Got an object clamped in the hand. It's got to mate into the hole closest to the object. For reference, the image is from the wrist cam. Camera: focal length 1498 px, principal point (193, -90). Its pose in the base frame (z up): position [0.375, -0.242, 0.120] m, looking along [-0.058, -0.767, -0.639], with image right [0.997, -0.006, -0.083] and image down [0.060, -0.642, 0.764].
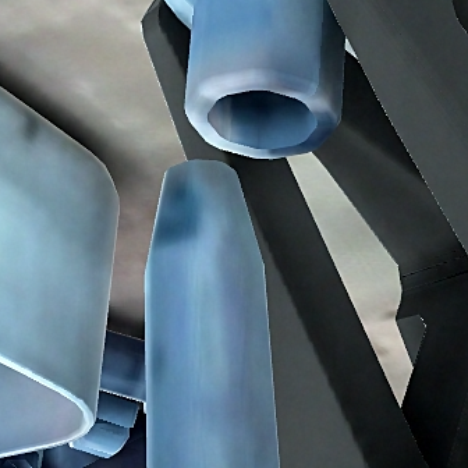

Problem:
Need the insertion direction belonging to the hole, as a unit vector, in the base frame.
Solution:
[0.00, 0.00, -1.00]
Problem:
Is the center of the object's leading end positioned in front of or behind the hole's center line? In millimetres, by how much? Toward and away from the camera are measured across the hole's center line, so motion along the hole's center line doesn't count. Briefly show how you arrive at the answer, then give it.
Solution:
Leading end at (199, 178), hole at (262, 120)
Gap along the axis ≈ 9.4 mm
Pushed straight in, it lands at (208, 90)
Its miss has a component of 25.1 px toward the viewer
Scale that way ≈ 5.68 px/mm
Offset = 25.1 / 5.68 = 4.4 mm
Answer: 4.4 mm in front
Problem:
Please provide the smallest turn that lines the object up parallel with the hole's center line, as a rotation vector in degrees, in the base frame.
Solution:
[0, -7, 0]
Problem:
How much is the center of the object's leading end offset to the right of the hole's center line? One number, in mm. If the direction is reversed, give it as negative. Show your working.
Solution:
Leading end at (199, 178), hole at (262, 120)
Gap along the axis ≈ 9.4 mm
Pushed straight in, it lands at (208, 90)
Its miss has a component of 56.4 px to the left
Scale that way ≈ 10.49 px/mm
Offset = 56.4 / 10.49 = 5.4 mm
Answer: -5.4
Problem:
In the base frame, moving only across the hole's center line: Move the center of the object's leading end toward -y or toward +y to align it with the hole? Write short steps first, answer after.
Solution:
Move to the right ≈ 5.4 mm, along [1.00, -0.03, 0.00]
Move away from the viewer ≈ 4.4 mm, along [-0.03, -1.00, 0.00]
y: 5.4 × -0.03 + 4.4 × -1.0 = -4.6 mm
Answer: -y
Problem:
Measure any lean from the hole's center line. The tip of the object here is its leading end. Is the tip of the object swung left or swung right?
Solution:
It's swung left.
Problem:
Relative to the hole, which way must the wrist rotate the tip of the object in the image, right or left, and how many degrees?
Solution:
Right, 7 degrees
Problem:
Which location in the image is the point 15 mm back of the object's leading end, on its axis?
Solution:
(207, 336)
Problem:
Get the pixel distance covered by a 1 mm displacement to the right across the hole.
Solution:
10.4
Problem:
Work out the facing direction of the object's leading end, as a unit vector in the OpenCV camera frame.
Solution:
[-0.04, -0.77, 0.64]
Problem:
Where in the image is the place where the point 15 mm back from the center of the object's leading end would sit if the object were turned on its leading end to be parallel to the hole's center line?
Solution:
(185, 335)
